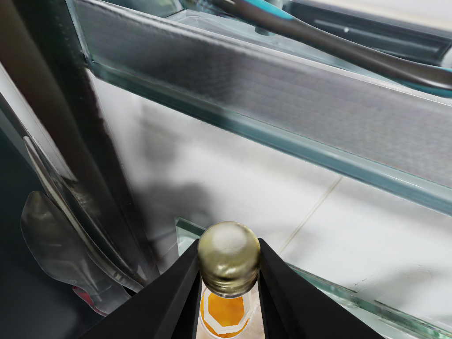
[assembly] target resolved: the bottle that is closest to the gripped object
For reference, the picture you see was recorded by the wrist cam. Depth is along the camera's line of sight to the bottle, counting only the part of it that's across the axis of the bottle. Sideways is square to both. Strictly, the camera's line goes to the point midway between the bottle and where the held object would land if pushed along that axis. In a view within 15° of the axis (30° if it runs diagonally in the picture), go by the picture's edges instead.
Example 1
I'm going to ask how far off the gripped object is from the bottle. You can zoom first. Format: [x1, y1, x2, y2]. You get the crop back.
[150, 179, 310, 339]
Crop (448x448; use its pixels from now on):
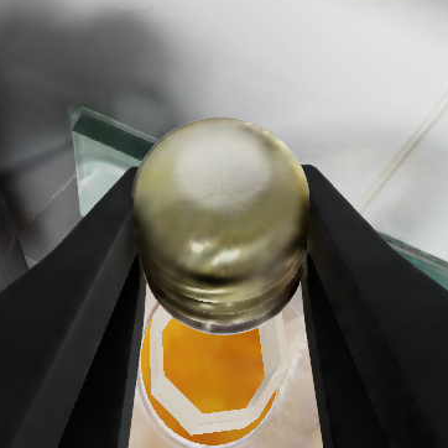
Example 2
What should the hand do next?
Tilt the gripped object's top 9° to the right, pivoting on its lower end. Move the gripped object 6.3 mm to the right and 12.2 mm toward the viewer. Then push it straight on.
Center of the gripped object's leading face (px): (223, 243)
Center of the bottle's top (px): (221, 338)
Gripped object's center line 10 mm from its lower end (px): (223, 217)
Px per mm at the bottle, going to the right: 6.3
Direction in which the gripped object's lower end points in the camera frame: [0.01, 0.73, 0.69]
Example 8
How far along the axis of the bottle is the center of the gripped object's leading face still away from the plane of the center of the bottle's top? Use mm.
Can't tell exactly when looking along the axis: about 0 to 11 mm. A look from the side would help.
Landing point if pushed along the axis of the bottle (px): (220, 250)
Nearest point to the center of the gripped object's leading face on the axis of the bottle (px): (224, 332)
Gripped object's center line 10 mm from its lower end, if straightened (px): (231, 222)
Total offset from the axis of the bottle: 13.7 mm
